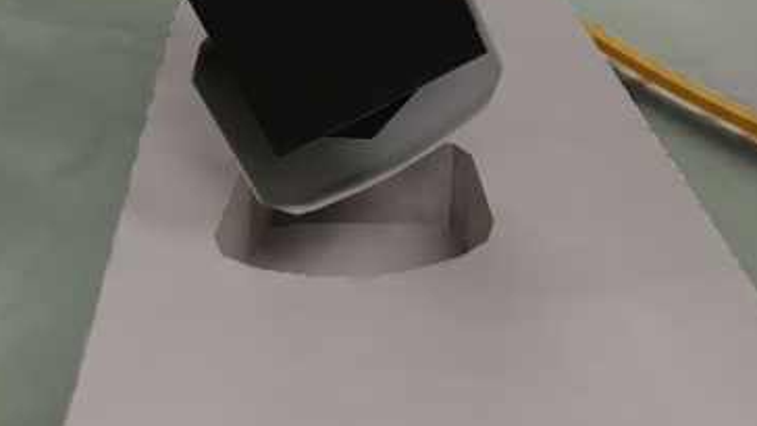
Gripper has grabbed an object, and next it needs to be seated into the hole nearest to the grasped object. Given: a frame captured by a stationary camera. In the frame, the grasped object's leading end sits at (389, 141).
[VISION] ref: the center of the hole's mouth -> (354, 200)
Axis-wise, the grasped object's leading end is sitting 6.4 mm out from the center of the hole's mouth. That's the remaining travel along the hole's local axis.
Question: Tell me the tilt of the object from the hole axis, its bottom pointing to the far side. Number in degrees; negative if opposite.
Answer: -9
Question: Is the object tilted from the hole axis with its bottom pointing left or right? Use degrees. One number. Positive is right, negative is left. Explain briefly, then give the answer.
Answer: Bottom at (389, 141)
10 mm back along its center line: (332, 31)
If it were straight, that would be at (393, 21)
The difference has a component of 61.5 px left
At about 12.69 px/mm, that's 61.5 / 12.69 = 4.8 mm
Its upper end leans asin(4.8 / 10) = 29° that way, so its bottom points right
=> 29
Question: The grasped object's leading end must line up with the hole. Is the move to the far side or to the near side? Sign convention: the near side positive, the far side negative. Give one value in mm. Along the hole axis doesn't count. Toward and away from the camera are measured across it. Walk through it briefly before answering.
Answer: Bottom at (389, 141), hole at (354, 200)
Gap along the axis ≈ 6.4 mm
Pushed straight in, it lands at (387, 211)
Its miss has a component of 10.4 px to the near side
Scale that way ≈ 4.97 px/mm
Offset = 10.4 / 4.97 = 2.1 mm
=> -2.1
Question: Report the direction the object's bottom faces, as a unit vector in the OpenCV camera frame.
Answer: [0.46, 0.83, 0.31]
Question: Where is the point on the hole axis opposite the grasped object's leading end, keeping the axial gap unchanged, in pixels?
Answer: (355, 130)
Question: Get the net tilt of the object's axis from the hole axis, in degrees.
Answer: 30°
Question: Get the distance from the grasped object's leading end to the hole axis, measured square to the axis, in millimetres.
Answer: 3.6 mm
